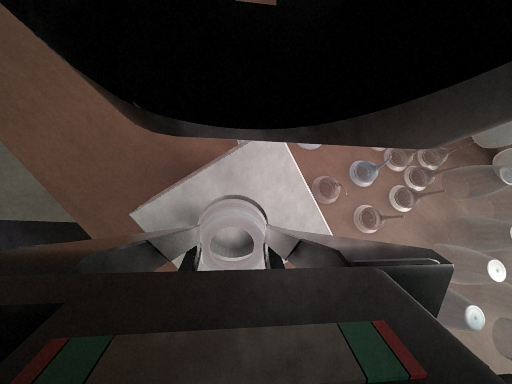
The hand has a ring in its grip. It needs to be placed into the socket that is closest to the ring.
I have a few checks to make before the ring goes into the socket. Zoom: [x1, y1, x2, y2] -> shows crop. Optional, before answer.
[170, 150, 290, 270]
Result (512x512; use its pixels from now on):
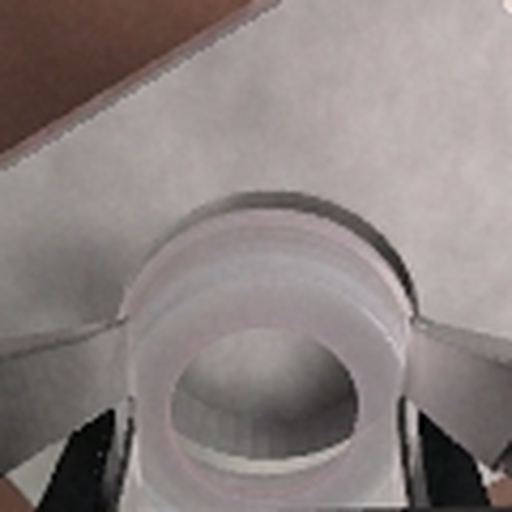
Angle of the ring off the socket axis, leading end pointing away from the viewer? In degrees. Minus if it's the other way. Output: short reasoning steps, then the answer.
If it were straight, the ring would be seen about 29° from end-on
It's seen about 26° from end-on
Its rear end leans 29 - 26 = 3° toward the viewer, so its leading end points away from the viewer
=> 3
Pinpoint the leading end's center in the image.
(268, 352)
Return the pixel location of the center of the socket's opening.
(272, 332)
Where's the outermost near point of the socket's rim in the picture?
(282, 190)
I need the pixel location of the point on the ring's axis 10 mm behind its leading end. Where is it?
(266, 384)
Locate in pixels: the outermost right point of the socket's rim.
(419, 340)
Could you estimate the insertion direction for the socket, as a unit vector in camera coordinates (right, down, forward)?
[-0.08, -0.30, 0.95]
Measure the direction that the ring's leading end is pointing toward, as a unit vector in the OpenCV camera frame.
[-0.10, -0.23, 0.97]
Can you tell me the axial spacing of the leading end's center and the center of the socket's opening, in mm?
6.0
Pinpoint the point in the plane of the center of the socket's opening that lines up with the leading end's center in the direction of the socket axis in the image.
(270, 332)
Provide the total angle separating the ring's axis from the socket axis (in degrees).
4
